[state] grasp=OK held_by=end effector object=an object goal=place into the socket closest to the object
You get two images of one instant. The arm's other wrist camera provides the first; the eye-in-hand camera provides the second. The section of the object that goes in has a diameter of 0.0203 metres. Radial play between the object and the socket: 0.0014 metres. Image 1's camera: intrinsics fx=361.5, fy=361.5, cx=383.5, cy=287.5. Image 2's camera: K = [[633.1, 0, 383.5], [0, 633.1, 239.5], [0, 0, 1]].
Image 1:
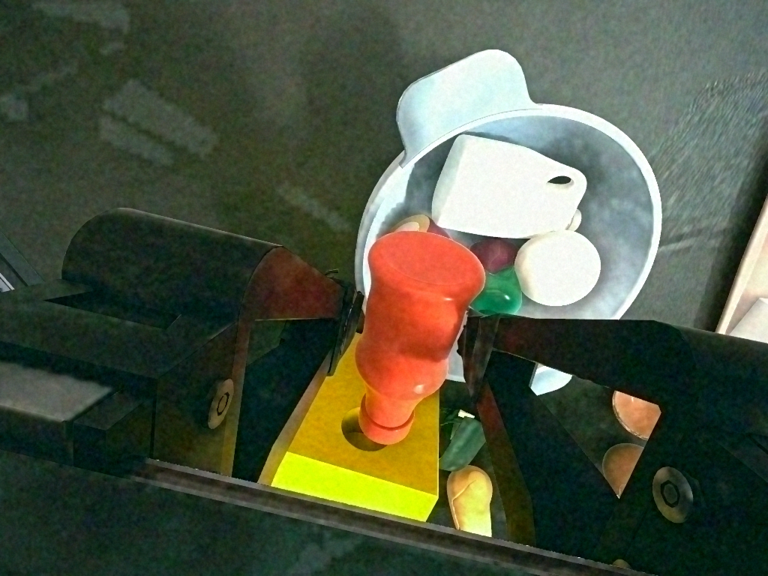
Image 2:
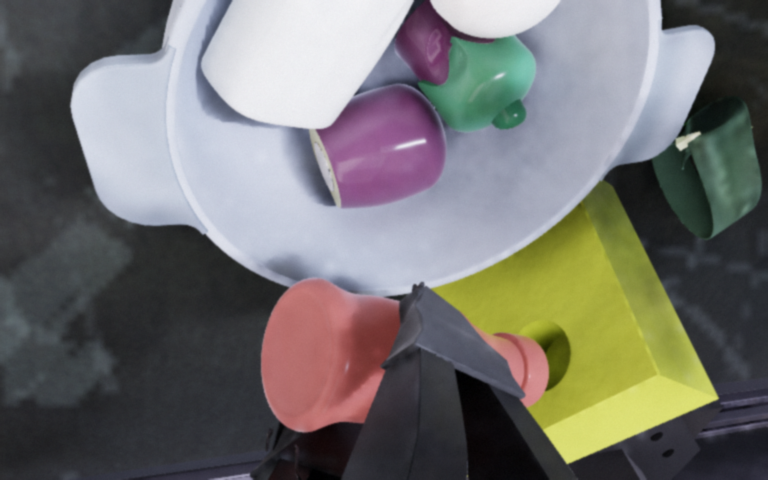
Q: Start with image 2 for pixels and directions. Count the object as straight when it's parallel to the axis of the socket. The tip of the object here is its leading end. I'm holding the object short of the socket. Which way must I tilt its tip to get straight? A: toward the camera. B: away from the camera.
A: A
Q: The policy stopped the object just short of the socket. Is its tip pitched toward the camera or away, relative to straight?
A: Its tip is pitched away from the camera.
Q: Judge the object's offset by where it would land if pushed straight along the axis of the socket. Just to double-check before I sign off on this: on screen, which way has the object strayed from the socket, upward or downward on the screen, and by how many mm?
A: Downward, 6.1 mm
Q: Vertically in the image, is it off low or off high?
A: Low
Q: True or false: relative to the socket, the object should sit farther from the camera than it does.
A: True
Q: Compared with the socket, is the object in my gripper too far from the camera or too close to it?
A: It's too close to the camera.
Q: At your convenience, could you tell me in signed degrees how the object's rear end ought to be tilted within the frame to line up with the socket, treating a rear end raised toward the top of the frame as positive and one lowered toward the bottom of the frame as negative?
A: +8°
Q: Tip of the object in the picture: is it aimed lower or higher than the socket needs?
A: higher
